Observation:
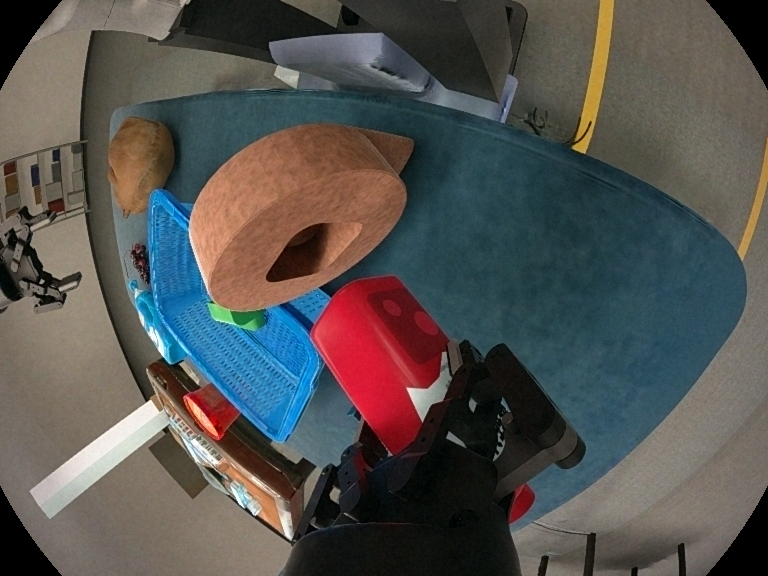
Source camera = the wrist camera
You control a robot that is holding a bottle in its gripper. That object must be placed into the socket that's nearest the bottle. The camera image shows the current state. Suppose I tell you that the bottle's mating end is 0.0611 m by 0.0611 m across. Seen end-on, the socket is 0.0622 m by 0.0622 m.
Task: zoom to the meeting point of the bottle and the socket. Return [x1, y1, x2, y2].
[160, 120, 610, 570]
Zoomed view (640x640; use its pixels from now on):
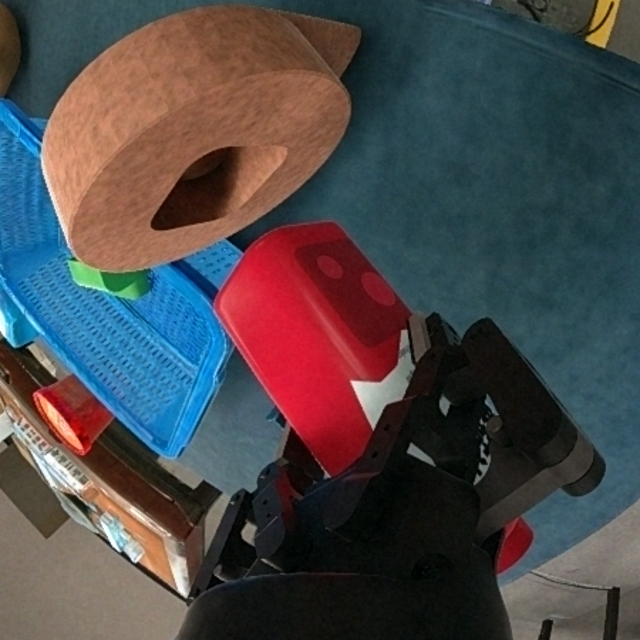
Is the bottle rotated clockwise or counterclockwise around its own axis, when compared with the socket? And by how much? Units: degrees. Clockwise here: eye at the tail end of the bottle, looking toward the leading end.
0 deg
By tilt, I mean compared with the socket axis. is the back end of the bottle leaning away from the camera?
no
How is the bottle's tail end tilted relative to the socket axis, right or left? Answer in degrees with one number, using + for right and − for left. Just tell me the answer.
4
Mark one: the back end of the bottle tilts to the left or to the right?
right
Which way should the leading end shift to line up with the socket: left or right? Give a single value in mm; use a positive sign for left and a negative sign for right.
4.1
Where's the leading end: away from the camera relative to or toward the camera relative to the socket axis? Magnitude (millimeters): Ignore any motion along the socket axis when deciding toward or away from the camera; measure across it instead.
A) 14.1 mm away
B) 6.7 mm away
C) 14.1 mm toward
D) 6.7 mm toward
A
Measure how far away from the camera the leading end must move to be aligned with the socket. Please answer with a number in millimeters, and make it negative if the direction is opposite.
-14.1
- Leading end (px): (273, 263)
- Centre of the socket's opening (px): (219, 189)
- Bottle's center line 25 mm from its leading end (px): (303, 303)
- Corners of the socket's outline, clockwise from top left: (201, 147), (298, 145), (232, 216), (140, 235)
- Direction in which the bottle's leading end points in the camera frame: [-0.59, -0.73, 0.35]
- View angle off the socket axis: 67 deg
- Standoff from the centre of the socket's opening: 41.4 mm
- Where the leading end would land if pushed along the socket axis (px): (232, 194)
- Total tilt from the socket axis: 12 deg
